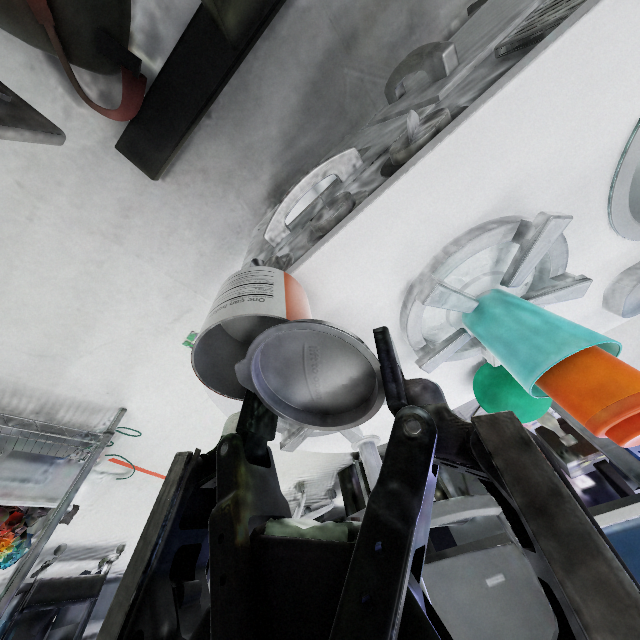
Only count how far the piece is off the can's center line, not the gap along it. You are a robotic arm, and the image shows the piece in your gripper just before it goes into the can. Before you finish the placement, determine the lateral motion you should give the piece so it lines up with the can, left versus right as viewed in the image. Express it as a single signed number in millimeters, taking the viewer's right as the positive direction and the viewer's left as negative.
-27.5 mm
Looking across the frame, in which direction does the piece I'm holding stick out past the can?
To the right.
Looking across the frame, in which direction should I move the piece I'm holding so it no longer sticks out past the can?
To the left.
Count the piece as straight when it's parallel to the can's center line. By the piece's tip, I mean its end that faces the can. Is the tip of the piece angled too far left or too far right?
Too far right
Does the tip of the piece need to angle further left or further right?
Further left
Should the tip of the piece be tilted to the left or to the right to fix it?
The tip should be tilted to the left.
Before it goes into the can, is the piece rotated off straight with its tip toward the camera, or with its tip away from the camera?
It's rotated with its tip away from the camera.
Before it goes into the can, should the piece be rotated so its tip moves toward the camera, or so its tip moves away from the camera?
It should be rotated so its tip moves toward the camera.
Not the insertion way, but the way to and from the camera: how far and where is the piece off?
3.0 mm too close to the camera
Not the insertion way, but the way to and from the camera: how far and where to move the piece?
3.0 mm farther from the camera
